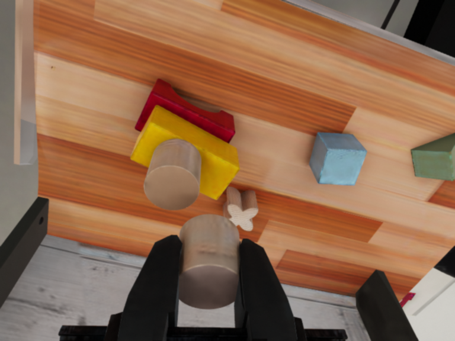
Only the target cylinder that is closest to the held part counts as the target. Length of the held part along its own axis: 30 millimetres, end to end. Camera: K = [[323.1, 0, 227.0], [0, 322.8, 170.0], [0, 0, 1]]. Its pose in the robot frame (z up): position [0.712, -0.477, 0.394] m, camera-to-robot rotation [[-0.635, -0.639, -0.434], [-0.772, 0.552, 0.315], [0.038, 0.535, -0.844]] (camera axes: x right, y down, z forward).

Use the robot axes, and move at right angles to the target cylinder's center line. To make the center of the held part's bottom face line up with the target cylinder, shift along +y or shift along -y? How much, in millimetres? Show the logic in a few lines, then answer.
Move right ≈ -20.9 mm, along [-0.73, -0.68, 0.00]
Move to the far side ≈ -11.7 mm, along [-0.68, 0.73, 0.00]
y: -20.9 × -0.68 + -11.7 × 0.73 = 5.7 mm
Final answer: +y, 5.7 mm
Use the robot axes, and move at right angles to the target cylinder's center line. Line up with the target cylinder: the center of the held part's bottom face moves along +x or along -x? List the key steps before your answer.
Move right ≈ -20.9 mm, along [-0.73, -0.68, 0.00]
Move to the far side ≈ -11.7 mm, along [-0.68, 0.73, 0.00]
x: -20.9 × -0.73 + -11.7 × -0.68 = 23.2 mm
Final answer: +x
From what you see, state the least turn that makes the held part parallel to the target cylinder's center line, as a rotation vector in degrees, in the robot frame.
[1, 0, 0]
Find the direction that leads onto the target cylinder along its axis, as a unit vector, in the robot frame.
[0.00, 0.00, -1.00]
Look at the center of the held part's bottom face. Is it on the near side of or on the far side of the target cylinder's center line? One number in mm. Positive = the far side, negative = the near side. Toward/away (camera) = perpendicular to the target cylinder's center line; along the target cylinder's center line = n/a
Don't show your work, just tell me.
11.7
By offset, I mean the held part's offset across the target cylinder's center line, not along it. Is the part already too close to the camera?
No
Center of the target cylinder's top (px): (171, 189)
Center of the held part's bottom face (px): (209, 235)
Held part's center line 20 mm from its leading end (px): (208, 268)
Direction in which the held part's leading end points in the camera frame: [-0.03, -0.55, 0.84]
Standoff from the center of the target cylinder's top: 19.8 mm
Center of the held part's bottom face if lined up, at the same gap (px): (167, 214)
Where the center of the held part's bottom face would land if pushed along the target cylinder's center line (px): (209, 210)
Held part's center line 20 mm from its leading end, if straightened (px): (208, 268)
